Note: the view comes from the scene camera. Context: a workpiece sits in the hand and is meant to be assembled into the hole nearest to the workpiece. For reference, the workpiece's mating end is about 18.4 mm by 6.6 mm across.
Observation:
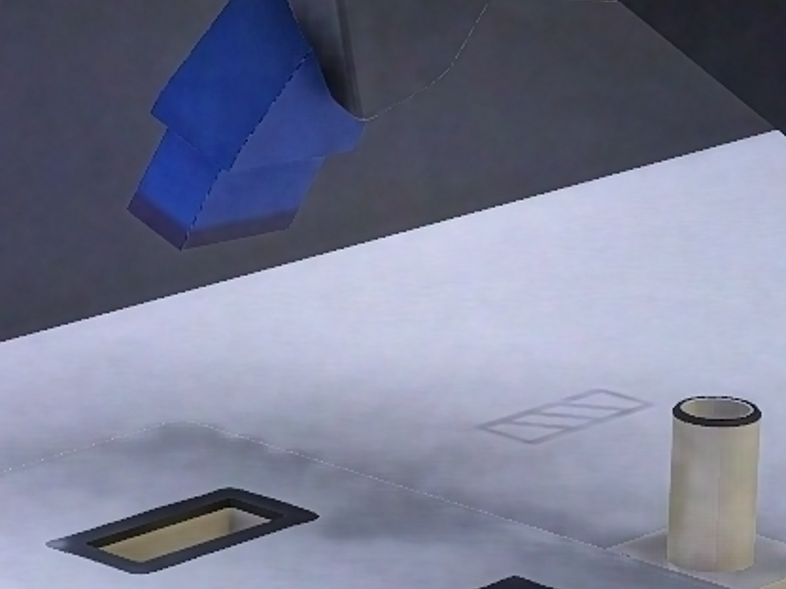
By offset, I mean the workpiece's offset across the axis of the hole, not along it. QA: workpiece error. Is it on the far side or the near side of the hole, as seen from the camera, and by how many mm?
Far side, 4.5 mm
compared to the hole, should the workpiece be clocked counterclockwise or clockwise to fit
clockwise
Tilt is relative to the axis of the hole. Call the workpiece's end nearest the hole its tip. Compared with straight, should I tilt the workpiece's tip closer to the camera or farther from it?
Closer to the camera.
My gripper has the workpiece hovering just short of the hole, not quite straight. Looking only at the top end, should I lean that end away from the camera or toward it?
Away from the camera.
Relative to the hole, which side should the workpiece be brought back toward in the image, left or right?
Left
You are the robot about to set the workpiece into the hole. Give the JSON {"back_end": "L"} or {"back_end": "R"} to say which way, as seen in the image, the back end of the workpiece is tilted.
{"back_end": "R"}
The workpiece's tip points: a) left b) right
a
